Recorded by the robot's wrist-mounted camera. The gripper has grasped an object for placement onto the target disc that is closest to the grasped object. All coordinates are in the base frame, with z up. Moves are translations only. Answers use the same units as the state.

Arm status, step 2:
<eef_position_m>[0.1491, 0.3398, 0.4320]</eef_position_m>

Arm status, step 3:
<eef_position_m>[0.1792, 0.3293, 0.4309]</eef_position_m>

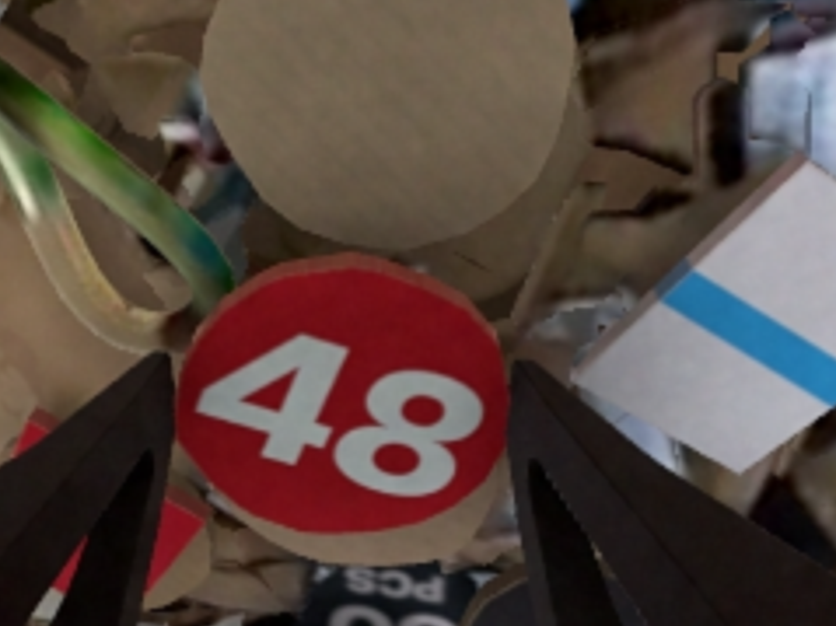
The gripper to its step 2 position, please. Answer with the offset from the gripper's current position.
[-0.0301, 0.0105, 0.0011]
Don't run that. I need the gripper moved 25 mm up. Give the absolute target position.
[0.1792, 0.3293, 0.4559]
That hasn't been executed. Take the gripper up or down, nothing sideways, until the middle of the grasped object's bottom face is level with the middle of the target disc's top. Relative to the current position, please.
[0.0000, 0.0000, -0.0079]
